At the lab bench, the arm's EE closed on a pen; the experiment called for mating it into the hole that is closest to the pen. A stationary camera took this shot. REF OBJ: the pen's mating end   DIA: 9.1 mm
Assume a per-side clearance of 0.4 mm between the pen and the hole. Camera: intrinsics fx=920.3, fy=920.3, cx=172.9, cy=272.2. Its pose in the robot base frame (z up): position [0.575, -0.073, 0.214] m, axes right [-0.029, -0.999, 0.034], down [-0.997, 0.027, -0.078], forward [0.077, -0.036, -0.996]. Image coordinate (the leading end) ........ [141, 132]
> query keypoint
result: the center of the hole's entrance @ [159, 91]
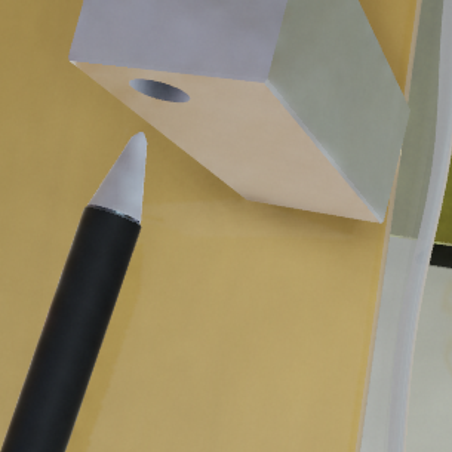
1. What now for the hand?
Tilt the pen's tail end 4° to the right, pivoting on its leading end. Move the pen 1 mm to the right and 3 mm further from the camera. Then guide it straight in.
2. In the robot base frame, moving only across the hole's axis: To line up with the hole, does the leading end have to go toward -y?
yes
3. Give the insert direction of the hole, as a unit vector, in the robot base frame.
[0.96, -0.28, 0.00]
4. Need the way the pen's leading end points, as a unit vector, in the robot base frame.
[0.94, -0.34, 0.00]
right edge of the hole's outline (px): [190, 99]
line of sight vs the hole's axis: 75°
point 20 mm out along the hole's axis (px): [127, 213]
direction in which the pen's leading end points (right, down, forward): [0.31, -0.95, 0.08]
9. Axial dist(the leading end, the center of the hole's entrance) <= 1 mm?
no
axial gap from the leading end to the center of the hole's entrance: 8 mm
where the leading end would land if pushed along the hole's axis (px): [154, 83]
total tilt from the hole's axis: 4°
